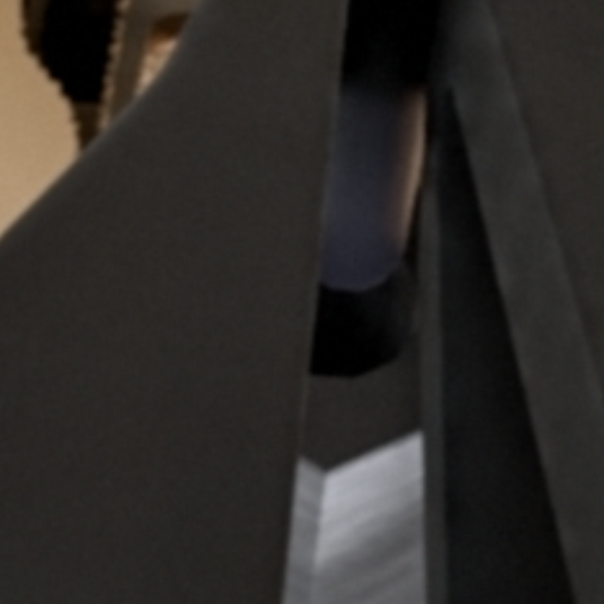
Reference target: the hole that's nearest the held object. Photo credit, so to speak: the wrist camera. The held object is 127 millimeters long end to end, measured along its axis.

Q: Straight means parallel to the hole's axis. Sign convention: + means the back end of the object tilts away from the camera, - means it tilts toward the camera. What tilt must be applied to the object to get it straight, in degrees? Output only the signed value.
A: -8
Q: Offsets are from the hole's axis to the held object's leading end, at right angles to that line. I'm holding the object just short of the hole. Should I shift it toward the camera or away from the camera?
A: I should shift it toward the camera.
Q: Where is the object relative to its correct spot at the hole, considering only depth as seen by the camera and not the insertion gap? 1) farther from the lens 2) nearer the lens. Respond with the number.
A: 1
